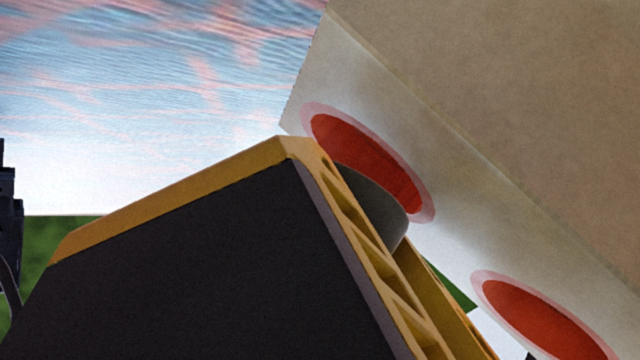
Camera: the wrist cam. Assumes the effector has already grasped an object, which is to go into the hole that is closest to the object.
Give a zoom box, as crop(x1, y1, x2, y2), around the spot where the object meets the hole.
crop(230, 70, 460, 300)
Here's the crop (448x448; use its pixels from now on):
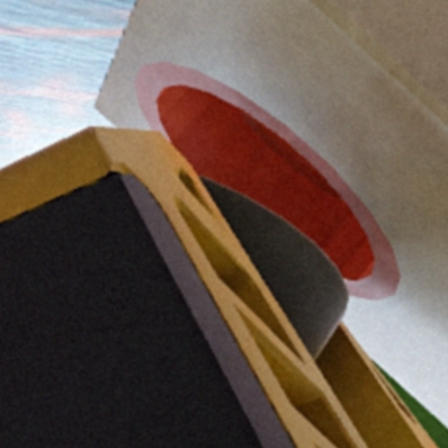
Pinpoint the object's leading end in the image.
(228, 235)
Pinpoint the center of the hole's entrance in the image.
(261, 186)
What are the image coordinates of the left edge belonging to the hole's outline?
(157, 94)
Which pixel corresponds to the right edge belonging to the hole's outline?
(367, 278)
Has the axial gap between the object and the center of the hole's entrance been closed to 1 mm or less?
No
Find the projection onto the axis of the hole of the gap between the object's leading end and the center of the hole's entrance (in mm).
7 mm
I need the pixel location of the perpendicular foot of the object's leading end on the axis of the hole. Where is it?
(217, 236)
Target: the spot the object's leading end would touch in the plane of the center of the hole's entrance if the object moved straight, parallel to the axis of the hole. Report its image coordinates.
(274, 184)
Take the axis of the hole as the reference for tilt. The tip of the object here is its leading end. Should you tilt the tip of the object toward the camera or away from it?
toward
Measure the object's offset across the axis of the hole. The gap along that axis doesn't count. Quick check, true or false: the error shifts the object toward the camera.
True
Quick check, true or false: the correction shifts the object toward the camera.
False
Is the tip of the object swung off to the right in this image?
No.
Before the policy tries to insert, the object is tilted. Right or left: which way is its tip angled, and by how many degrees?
Left, 12 degrees
